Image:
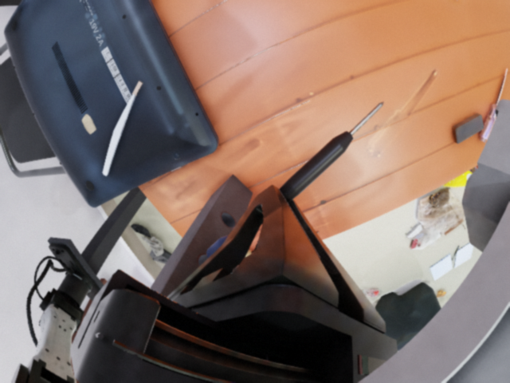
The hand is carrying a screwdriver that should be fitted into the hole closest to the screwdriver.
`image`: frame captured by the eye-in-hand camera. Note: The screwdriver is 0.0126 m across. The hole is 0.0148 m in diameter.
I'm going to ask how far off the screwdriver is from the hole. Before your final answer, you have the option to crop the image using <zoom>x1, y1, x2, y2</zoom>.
<zoom>130, 220, 230, 320</zoom>
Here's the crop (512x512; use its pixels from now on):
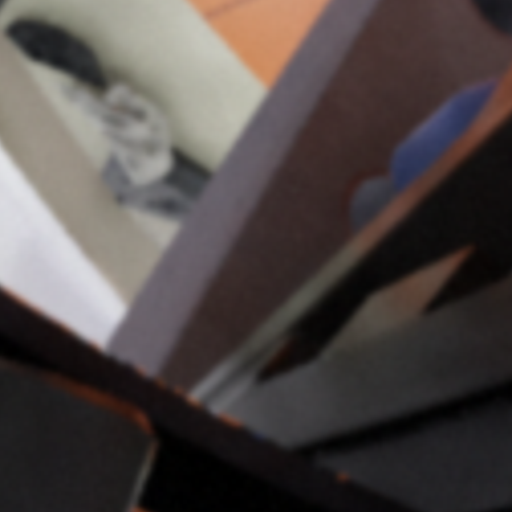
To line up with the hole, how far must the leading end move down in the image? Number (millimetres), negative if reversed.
2
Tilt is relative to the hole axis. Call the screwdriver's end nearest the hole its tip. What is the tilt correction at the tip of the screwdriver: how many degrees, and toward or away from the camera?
7° away from the camera
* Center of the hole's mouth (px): (399, 230)
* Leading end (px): (425, 193)
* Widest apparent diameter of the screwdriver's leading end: 103 px
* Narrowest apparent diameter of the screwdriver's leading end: 60 px
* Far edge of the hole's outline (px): (431, 206)
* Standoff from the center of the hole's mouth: 7 mm
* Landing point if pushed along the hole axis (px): (391, 218)
